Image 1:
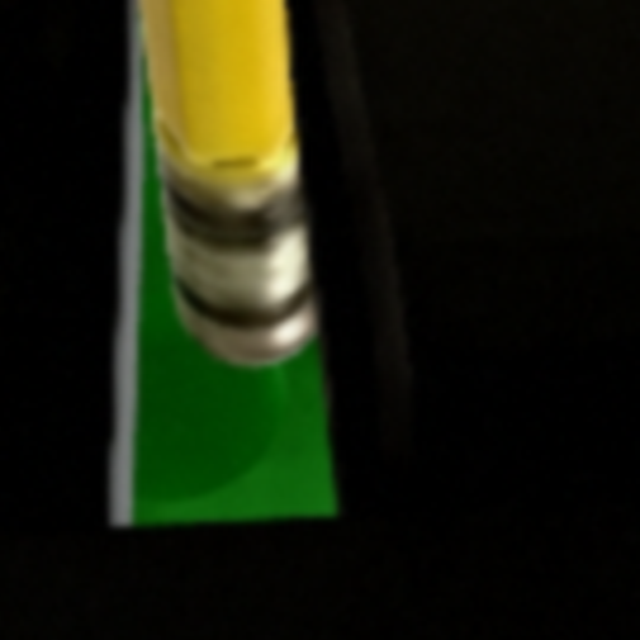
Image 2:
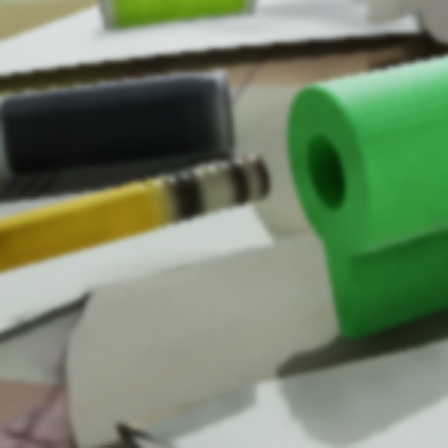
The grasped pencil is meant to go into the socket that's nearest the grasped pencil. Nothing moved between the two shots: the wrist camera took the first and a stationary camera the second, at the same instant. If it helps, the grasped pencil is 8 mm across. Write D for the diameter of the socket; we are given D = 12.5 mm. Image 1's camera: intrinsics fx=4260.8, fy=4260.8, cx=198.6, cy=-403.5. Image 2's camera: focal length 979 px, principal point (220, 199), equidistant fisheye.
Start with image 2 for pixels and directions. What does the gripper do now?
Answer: Move the grasped pencil 2.0 mm down in the image and 4.5 mm closer to the camera. Then push it straight in.
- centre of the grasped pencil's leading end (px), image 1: (252, 305)
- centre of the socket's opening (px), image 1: (169, 394)
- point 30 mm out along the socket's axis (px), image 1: (127, 88)
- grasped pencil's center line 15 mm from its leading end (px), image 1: (237, 145)
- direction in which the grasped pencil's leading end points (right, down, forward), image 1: [0.06, 0.65, 0.76]
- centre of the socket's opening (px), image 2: (325, 172)
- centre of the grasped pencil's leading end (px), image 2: (260, 175)
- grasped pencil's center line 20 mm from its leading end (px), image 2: (142, 207)
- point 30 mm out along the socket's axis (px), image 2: (147, 218)
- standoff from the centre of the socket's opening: 9.1 mm
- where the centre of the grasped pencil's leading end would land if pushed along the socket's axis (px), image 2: (311, 162)
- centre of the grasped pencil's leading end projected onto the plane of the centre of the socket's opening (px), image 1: (261, 392)
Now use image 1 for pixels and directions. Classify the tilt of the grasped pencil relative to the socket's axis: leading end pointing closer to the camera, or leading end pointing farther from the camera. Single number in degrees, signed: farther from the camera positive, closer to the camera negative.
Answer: -1
